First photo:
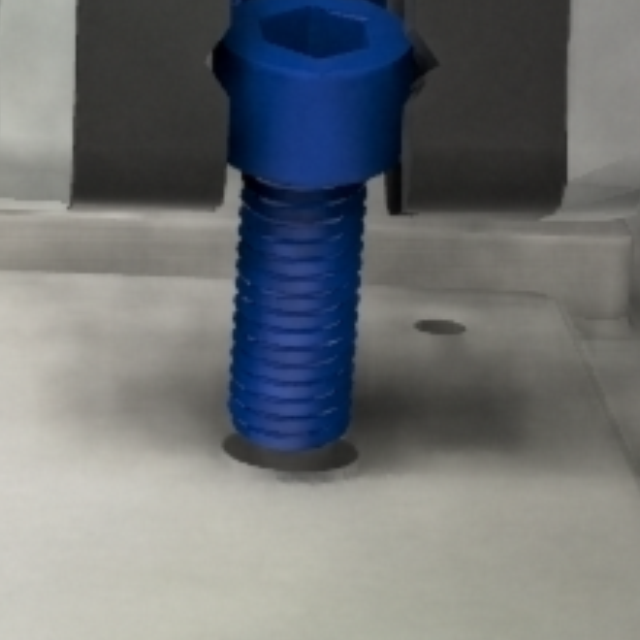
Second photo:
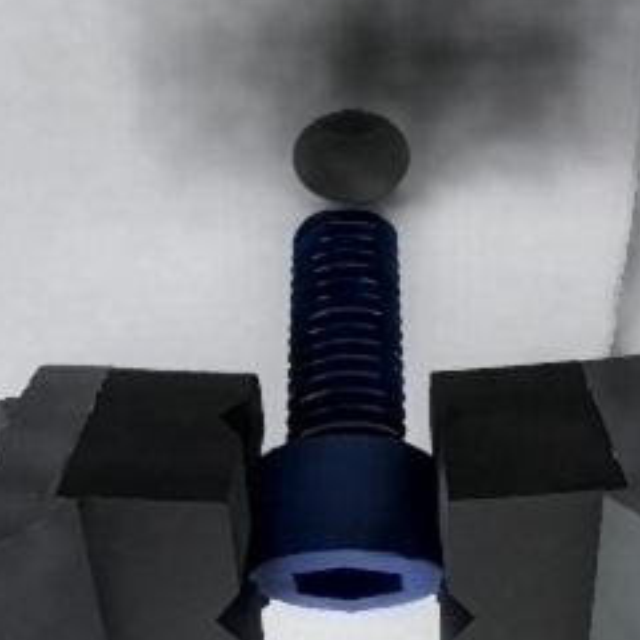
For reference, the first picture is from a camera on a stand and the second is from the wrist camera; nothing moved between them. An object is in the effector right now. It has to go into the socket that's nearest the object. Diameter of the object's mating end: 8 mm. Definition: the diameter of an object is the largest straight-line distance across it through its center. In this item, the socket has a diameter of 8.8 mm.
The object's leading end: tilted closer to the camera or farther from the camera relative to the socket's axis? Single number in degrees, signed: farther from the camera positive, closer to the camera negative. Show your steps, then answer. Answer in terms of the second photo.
If it were straight, the object would be seen about 41° from end-on
It's seen about 53° from end-on
Its back end leans 53 - 41 = 12° farther from the camera, so its leading end points closer to the camera
So: -12
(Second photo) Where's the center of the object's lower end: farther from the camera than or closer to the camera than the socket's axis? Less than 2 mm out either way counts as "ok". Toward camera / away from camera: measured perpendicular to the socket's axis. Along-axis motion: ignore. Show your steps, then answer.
The second photo: leading end at (345, 235), socket at (351, 158)
The first photo: leading end at (288, 419), socket at (290, 448)
Let g be the gap along the axis, d the offset away from the second photo's camera, and s the offset to the right in the second photo
s ≈ -0.6 mm
In the second photo it looks 6.0 mm out along the axis: 0.6 g + 0.8 d = 6.0
In the first photo it looks 1.9 mm out along the axis: 0.95 g - 0.32 d + 0.02 s = 1.9
Solving: g = 3.6 mm, d = 4.8 mm
So: farther
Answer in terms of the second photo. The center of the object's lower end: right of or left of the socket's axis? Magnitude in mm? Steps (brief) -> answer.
Leading end at (345, 235), socket at (351, 158)
Gap along the axis ≈ 3.6 mm
Pushed straight in, it lands at (344, 206)
Its miss has a component of 7.6 px left
Scale that way ≈ 12.69 px/mm
Offset = 7.6 / 12.69 = 0.6 mm
So: left, 0.6 mm
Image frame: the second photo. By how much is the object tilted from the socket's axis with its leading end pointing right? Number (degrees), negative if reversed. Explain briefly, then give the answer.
Leading end at (345, 235)
20 mm back along its center line: (346, 470)
If it were straight, that would be at (349, 439)
The difference has a component of 4.4 px left
At about 15.56 px/mm, that's 4.4 / 15.56 = 0.3 mm
Its back end leans asin(0.3 / 20) = 1° that way, so its leading end points right
So: 1
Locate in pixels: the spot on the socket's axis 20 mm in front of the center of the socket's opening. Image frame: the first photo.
(309, 161)
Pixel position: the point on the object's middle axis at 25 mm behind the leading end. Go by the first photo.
(311, 77)
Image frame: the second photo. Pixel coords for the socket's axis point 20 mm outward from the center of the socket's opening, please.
(356, 348)
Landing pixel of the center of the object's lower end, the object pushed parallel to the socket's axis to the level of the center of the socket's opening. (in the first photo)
(285, 471)
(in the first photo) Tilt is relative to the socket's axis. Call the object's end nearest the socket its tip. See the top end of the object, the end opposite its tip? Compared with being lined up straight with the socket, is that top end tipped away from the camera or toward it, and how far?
Toward the camera, 11 degrees.
